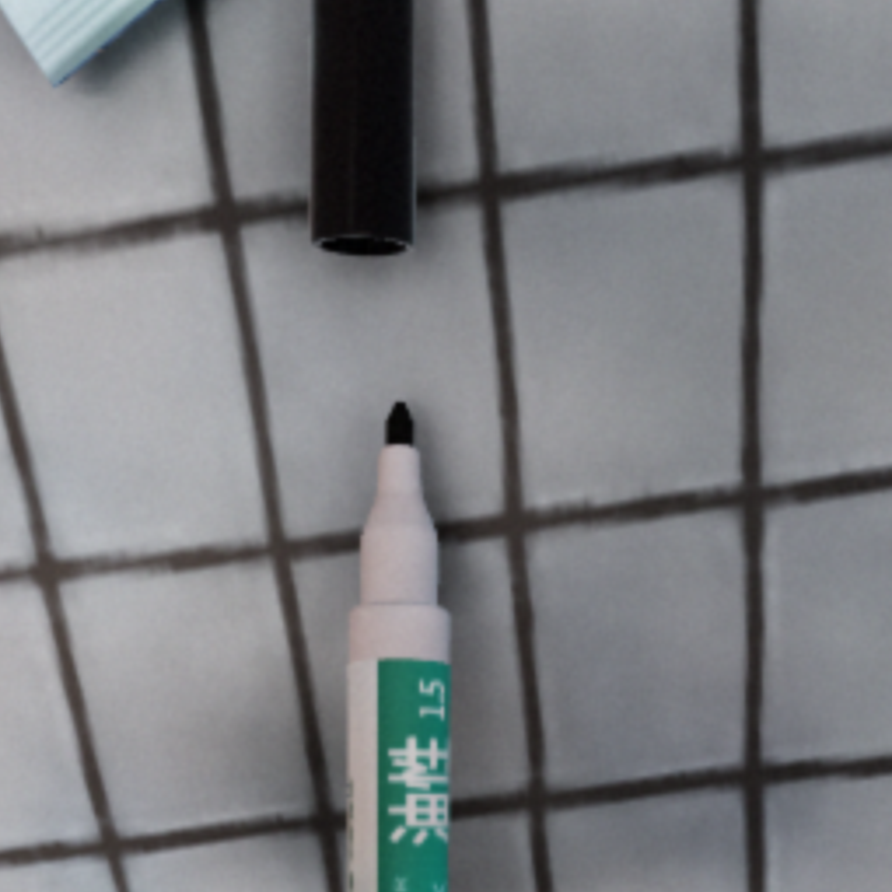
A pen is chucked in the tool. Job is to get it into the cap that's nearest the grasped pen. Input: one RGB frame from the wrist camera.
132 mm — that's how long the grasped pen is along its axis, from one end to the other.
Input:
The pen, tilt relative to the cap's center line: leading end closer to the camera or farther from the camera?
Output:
farther
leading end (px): (399,403)
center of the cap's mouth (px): (363,247)
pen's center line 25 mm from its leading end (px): (399,570)
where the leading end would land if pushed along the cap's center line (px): (401,250)
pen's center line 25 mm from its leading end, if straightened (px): (397,573)
